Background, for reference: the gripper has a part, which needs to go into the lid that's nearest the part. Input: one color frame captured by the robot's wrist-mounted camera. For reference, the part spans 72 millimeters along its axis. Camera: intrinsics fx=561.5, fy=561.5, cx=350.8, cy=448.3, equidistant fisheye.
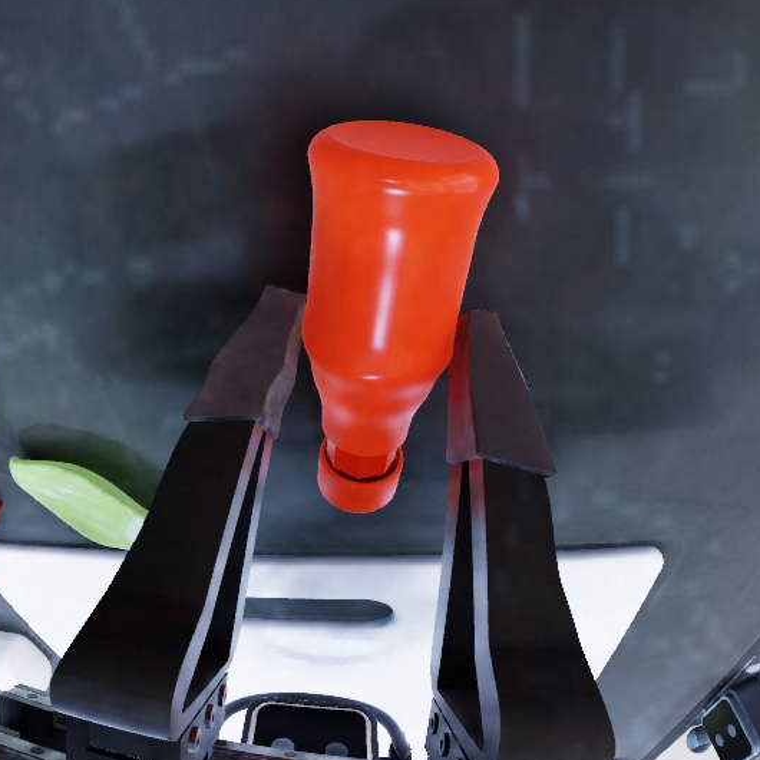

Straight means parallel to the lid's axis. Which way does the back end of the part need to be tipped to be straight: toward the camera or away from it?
The back end needs to be tipped toward the camera.

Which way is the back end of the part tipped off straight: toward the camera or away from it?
The back end is tipped away from the camera.

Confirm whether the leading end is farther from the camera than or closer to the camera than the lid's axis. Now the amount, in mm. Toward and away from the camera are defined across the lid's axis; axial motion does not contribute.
Closer, 4 mm

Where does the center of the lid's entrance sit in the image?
x=362, y=452

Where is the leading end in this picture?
x=360, y=453

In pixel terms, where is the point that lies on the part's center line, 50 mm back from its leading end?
x=390, y=256

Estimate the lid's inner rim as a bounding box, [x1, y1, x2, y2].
[326, 425, 397, 481]

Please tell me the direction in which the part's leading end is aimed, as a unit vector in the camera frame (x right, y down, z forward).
[-0.09, 0.69, 0.72]

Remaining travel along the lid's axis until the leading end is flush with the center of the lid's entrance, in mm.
4 mm

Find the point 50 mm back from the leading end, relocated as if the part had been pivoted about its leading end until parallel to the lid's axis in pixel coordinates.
x=393, y=265

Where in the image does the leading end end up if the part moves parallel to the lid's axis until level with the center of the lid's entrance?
x=359, y=463

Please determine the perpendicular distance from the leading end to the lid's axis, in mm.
4 mm
